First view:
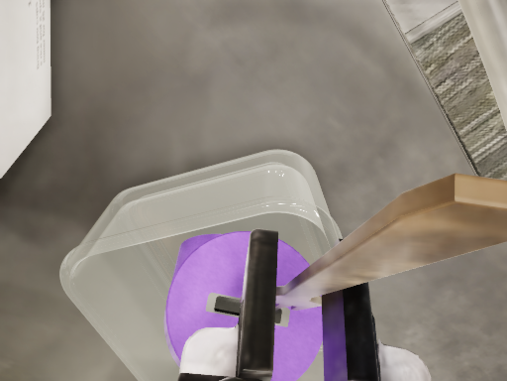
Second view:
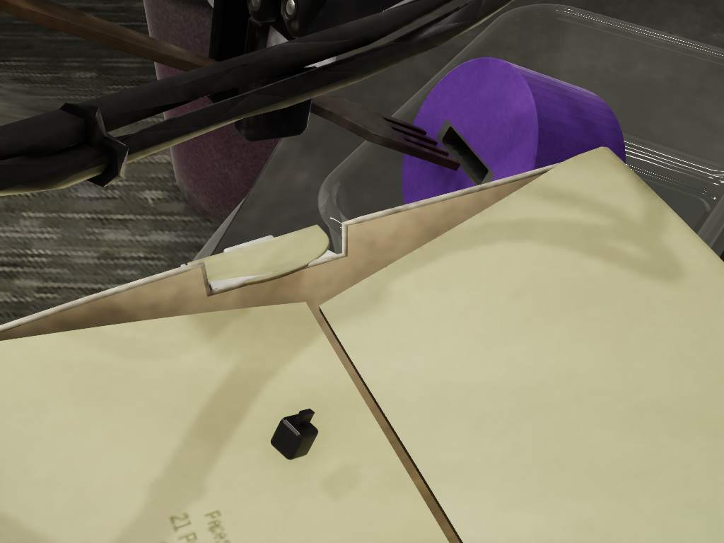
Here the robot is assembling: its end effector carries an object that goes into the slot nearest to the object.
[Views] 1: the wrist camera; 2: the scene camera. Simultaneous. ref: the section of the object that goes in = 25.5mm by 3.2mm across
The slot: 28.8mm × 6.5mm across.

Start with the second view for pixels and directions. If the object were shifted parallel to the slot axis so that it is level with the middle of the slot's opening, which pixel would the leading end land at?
(449, 152)
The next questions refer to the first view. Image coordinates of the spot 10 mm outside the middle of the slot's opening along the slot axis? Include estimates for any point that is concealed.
(253, 306)
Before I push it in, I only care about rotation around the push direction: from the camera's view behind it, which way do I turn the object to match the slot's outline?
Clockwise
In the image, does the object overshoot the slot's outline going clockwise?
No.
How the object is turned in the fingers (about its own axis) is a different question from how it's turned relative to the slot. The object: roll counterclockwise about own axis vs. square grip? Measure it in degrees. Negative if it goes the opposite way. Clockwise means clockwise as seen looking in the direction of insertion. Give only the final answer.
-1
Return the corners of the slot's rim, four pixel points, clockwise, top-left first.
(216, 295), (282, 308), (280, 324), (213, 310)
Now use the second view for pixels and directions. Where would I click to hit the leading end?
(439, 149)
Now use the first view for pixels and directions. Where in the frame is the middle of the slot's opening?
(248, 309)
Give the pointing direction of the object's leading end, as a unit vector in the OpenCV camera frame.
[-0.10, 0.28, 0.96]
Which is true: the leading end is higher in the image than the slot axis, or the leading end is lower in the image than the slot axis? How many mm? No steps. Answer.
higher, 2 mm
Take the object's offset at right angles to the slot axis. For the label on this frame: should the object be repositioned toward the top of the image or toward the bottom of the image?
Bottom
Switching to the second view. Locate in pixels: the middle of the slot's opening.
(464, 155)
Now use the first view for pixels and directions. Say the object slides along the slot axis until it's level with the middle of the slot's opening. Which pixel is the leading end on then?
(266, 304)
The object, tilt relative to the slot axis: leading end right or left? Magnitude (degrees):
right, 5°
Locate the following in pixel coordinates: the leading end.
(269, 303)
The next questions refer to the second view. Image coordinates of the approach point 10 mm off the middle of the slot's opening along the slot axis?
(442, 149)
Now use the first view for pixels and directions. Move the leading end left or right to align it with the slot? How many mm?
left, 8 mm
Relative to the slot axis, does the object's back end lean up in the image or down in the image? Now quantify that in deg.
down, 4°
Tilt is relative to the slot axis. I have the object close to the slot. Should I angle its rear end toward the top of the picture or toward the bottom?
Top
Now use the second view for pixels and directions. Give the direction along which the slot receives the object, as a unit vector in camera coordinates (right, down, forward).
[0.80, 0.15, 0.59]
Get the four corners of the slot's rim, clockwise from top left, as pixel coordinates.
(450, 125), (488, 170), (479, 186), (441, 140)
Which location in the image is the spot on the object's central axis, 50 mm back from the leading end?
(332, 112)
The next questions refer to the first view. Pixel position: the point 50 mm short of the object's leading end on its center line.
(289, 294)
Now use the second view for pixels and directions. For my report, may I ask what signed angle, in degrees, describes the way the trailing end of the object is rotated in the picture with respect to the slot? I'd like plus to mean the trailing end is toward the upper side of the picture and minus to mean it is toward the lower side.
+3°
